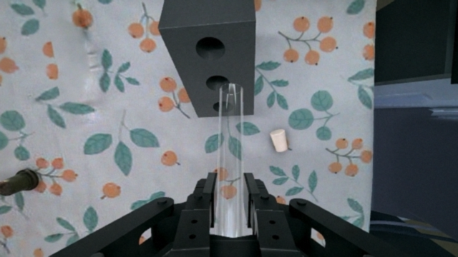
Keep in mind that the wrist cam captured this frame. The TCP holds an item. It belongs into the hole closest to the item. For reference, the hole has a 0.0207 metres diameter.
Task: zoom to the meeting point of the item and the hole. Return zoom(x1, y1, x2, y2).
zoom(180, 60, 310, 190)
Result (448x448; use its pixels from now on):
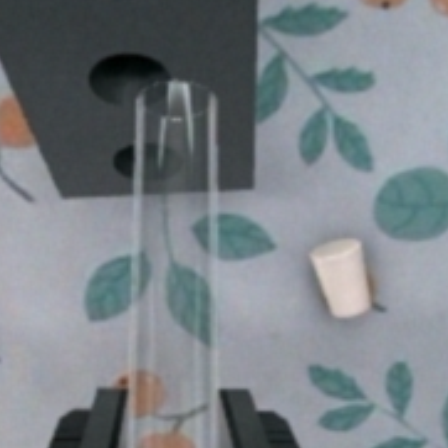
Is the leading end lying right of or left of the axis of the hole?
Right
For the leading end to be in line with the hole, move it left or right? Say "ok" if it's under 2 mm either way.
Left
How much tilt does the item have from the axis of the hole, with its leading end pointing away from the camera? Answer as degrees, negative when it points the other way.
-9
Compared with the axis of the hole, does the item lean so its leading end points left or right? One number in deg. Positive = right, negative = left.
0
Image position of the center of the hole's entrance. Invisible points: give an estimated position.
(130, 81)
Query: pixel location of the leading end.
(176, 100)
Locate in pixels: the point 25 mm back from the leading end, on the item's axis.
(175, 193)
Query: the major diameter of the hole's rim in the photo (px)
83
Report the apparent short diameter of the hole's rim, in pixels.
54
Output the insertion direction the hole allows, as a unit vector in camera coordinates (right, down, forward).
[0.00, -0.89, 0.46]
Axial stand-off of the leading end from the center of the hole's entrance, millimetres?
4.5 mm
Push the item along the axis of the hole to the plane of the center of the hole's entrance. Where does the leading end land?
(176, 86)
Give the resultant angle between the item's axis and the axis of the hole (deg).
9
